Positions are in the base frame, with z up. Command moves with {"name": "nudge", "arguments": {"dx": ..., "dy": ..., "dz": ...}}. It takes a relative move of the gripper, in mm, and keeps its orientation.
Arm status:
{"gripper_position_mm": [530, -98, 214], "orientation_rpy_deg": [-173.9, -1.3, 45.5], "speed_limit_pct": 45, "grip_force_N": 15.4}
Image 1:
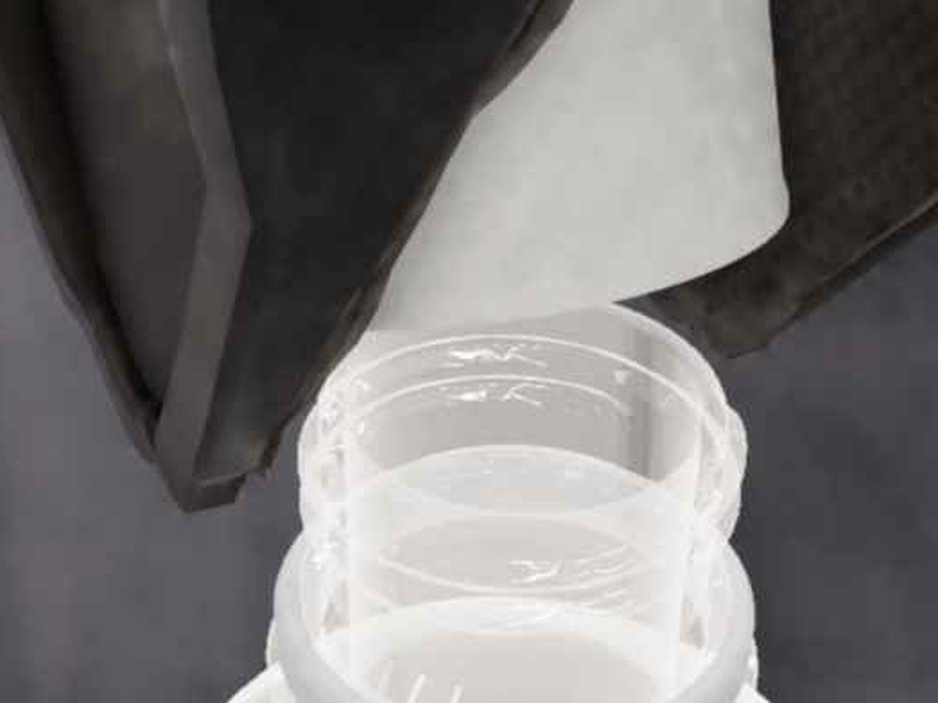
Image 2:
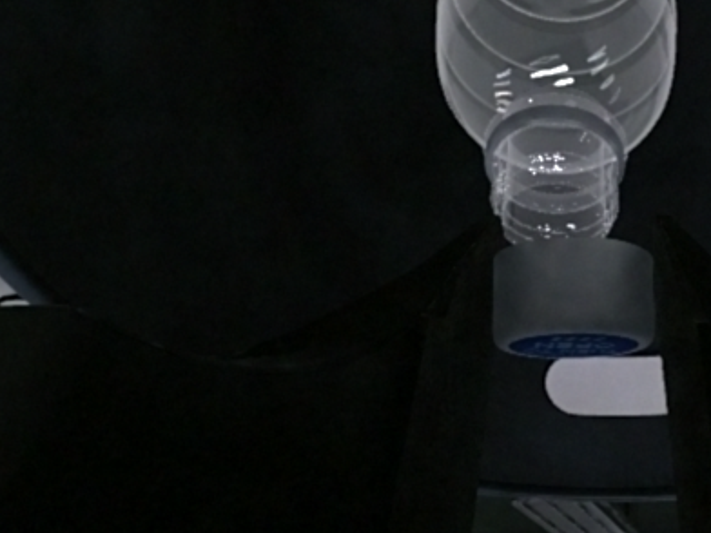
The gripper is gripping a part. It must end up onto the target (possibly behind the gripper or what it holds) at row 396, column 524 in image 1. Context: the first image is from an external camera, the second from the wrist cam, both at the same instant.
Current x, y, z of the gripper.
[530, -98, 214]
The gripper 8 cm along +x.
{"name": "nudge", "arguments": {"dx": 80, "dy": 0, "dz": 0}}
